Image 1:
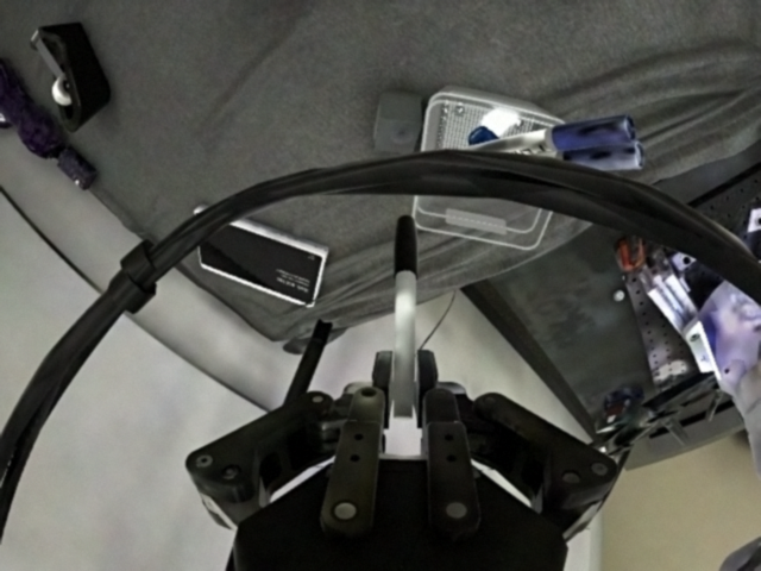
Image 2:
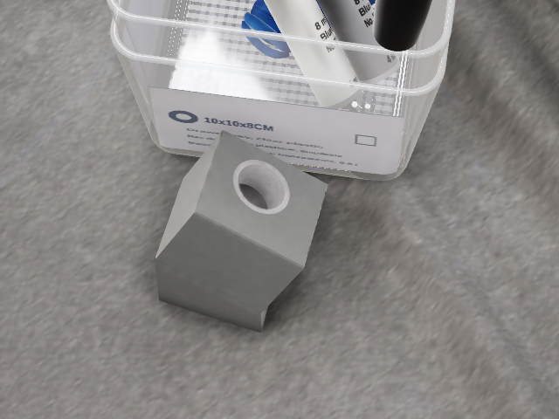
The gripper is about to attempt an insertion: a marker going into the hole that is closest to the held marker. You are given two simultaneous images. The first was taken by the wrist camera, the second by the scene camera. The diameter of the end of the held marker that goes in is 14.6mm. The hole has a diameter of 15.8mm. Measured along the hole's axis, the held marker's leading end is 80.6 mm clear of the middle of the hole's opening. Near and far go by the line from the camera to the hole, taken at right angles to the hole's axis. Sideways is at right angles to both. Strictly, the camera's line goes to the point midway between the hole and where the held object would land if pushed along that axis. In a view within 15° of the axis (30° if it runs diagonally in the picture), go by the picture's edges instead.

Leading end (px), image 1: [406, 221]
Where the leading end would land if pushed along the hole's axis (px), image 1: [404, 138]
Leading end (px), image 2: [395, 35]
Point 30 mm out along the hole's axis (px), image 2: [305, 135]
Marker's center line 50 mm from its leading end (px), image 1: [405, 275]

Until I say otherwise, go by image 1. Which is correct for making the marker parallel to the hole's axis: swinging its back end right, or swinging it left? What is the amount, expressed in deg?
Right, 1°
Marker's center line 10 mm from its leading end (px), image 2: [400, 12]
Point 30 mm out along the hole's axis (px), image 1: [401, 164]
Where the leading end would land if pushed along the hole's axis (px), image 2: [268, 181]
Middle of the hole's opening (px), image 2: [261, 186]
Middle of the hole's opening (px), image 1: [401, 136]

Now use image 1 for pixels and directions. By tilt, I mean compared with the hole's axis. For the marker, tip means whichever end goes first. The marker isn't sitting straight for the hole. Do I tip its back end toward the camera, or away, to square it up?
Away

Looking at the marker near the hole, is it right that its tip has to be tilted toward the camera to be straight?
Yes

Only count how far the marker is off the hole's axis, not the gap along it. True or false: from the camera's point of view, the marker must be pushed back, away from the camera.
False

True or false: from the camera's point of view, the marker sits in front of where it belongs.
False

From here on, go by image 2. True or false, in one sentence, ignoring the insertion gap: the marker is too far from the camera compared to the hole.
True, it is too far from the camera.
